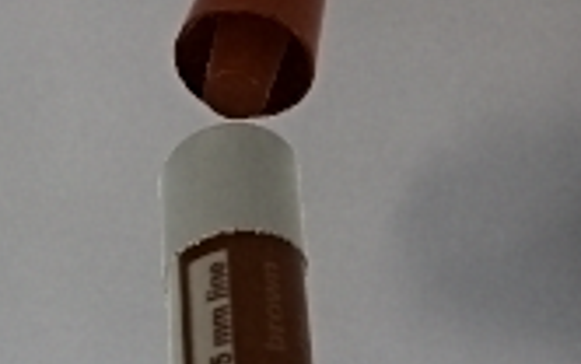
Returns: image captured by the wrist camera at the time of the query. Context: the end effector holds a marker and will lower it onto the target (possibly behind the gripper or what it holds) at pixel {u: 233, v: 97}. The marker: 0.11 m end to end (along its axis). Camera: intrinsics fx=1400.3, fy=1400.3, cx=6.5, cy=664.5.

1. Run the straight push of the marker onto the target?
No. Swing the marker's back end 16° left and 3° away from the camera, pivoting on its leading end. Then push it straight on.

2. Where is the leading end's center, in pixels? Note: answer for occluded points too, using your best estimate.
(227, 169)

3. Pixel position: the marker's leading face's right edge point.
(296, 172)

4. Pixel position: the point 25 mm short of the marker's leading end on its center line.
(239, 332)

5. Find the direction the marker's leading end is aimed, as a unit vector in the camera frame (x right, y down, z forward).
[0.00, -0.93, 0.38]

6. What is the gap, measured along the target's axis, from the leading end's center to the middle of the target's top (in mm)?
10.5 mm

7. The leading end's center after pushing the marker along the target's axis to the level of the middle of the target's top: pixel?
(245, 106)
